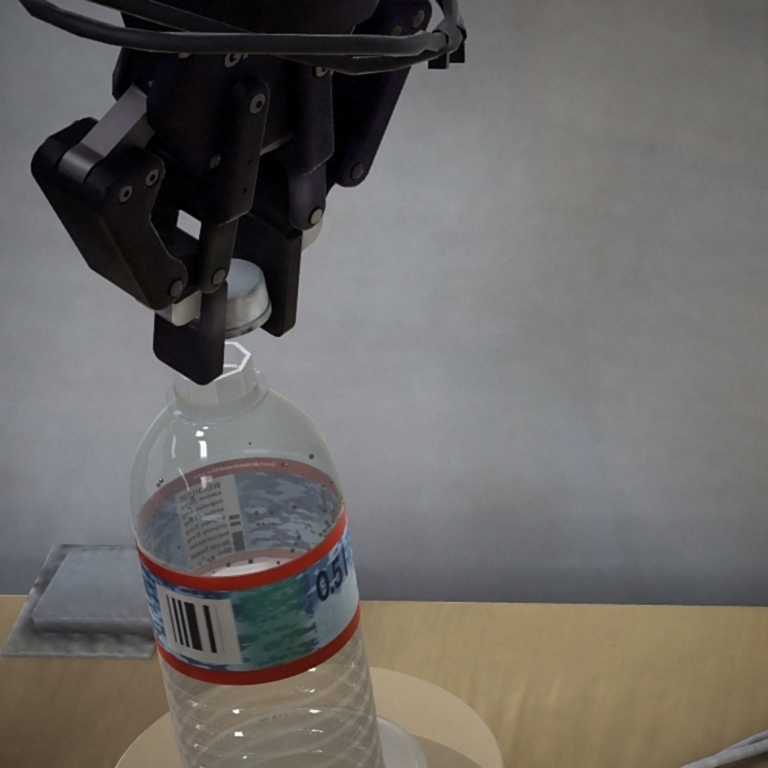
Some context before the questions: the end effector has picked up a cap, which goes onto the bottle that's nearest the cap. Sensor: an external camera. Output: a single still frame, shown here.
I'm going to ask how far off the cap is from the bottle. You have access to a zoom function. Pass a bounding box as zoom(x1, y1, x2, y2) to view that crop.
zoom(110, 230, 340, 460)
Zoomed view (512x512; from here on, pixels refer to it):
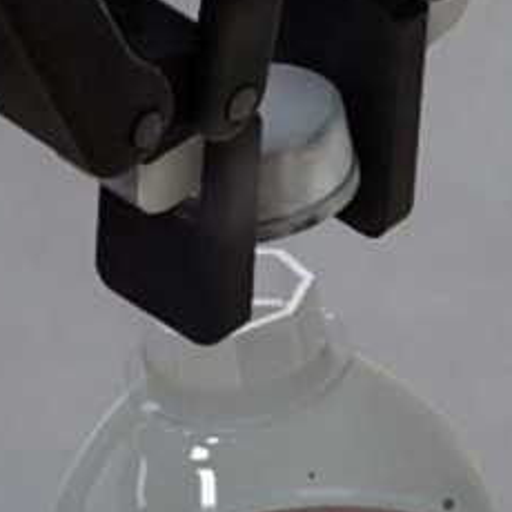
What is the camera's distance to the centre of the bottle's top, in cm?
86.1 cm
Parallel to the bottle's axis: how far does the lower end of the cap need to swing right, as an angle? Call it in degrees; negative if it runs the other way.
0
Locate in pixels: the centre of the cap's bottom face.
x=251, y=191
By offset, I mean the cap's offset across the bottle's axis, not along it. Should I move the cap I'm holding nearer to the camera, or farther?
I should move it nearer.
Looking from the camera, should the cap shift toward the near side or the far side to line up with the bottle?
Near side
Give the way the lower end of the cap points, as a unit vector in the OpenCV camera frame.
[0.12, 0.85, 0.51]
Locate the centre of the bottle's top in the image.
x=225, y=291
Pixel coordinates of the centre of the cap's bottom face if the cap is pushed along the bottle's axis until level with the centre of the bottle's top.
x=266, y=279
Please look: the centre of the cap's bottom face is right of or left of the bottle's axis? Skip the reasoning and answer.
right
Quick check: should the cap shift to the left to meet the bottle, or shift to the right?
It should shift to the left.
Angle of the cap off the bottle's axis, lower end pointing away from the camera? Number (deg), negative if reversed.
-1
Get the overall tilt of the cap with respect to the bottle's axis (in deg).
1°
